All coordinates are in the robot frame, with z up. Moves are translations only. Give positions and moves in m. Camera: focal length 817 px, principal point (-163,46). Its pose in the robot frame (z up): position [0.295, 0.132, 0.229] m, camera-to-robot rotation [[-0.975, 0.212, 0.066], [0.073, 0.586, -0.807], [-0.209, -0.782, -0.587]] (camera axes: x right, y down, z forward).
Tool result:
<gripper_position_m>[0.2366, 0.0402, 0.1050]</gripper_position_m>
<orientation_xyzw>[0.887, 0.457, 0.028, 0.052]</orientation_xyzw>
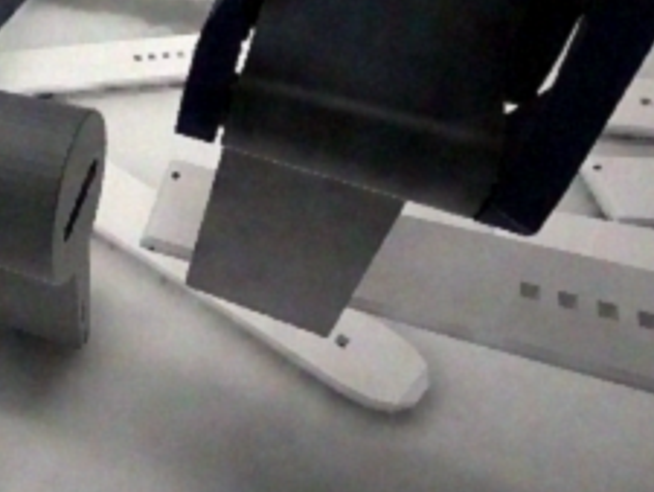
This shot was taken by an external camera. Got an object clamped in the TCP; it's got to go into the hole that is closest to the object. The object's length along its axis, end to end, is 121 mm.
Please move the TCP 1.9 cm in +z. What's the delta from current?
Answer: [0.0000, 0.0000, 0.0190]
